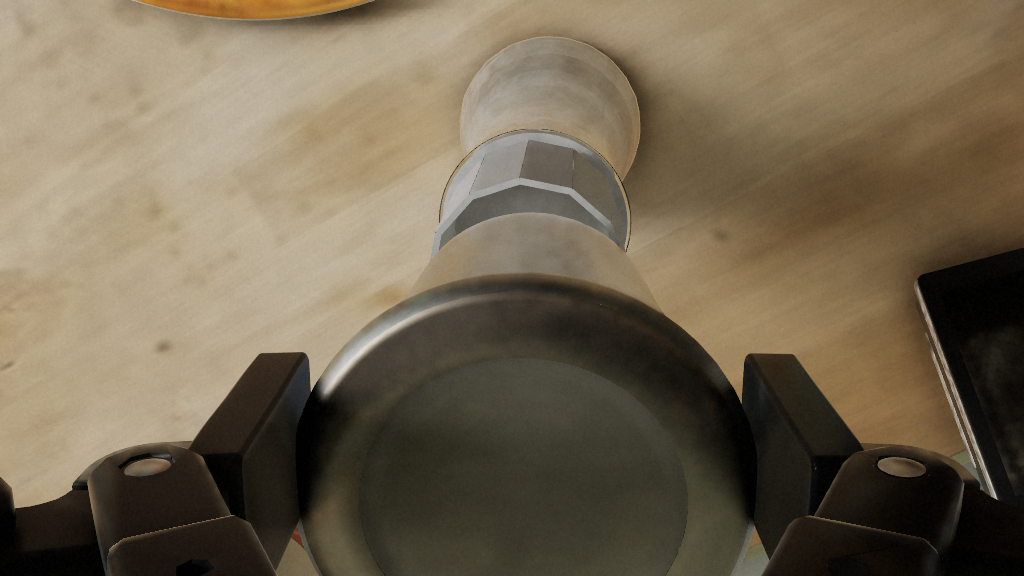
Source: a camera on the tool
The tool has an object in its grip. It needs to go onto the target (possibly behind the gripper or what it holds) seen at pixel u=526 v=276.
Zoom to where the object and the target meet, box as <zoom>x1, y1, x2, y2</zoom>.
<zoom>240, 26, 790, 576</zoom>
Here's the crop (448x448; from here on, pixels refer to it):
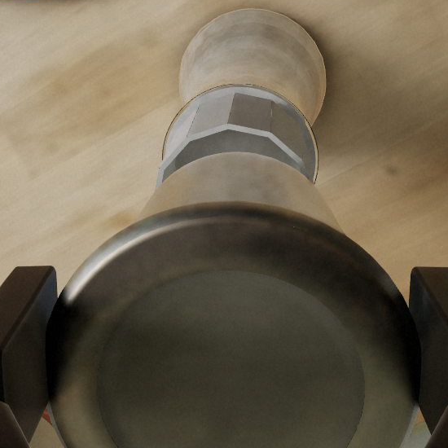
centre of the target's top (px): (233, 203)
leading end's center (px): (237, 248)
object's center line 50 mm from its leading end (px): (232, 353)
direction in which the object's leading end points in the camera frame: [0.04, -0.34, 0.94]
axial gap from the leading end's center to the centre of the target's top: 21.3 mm
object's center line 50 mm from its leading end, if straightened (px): (225, 350)
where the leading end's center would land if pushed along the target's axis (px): (240, 218)
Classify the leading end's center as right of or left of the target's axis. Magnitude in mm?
right, 2.4 mm
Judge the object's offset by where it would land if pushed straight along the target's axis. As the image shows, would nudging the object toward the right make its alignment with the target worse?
Yes
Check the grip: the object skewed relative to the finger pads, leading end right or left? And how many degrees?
right, 1°
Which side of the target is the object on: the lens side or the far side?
the far side
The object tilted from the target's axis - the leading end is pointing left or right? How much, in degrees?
left, 2°
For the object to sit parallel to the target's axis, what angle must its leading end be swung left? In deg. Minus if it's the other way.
-2
